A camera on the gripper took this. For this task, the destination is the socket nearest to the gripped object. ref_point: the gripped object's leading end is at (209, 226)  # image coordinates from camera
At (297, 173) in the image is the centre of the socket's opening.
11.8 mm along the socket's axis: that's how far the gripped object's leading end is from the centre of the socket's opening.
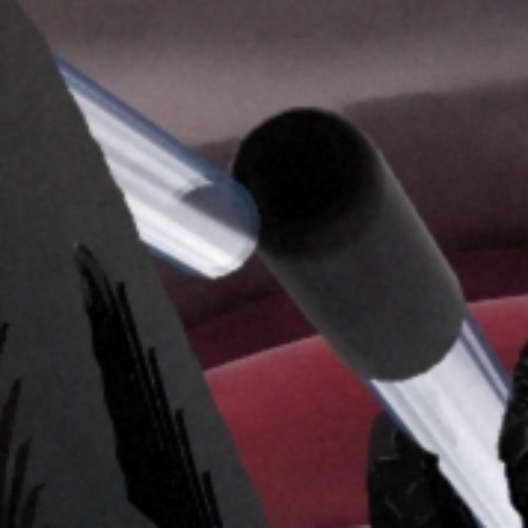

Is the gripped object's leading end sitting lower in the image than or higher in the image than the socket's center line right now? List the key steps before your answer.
Leading end at (209, 226), socket at (297, 173)
Gap along the axis ≈ 11.8 mm
Pushed straight in, it lands at (268, 299)
Its miss has a component of 123.6 px toward the bottom of the picture
Scale that way ≈ 16.0 px/mm
Offset = 123.6 / 16.0 = 7.7 mm
So: lower
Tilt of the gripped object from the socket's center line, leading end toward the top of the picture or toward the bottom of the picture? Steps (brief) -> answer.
Leading end at (209, 226)
10 mm back along its center line: (155, 192)
If it were straight, that would be at (153, 155)
The difference has a component of 36.2 px toward the bottom of the picture
At about 18.23 px/mm, that's 36.2 / 18.23 = 2.0 mm
Its back end leans asin(2.0 / 10) = 12° that way, so its leading end points toward the top of the picture
So: up
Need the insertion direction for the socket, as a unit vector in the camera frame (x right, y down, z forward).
[0.27, 0.41, 0.87]
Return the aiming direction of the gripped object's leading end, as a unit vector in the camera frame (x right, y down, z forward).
[0.25, 0.23, 0.94]
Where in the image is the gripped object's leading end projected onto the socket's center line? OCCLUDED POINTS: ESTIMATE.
(242, 92)
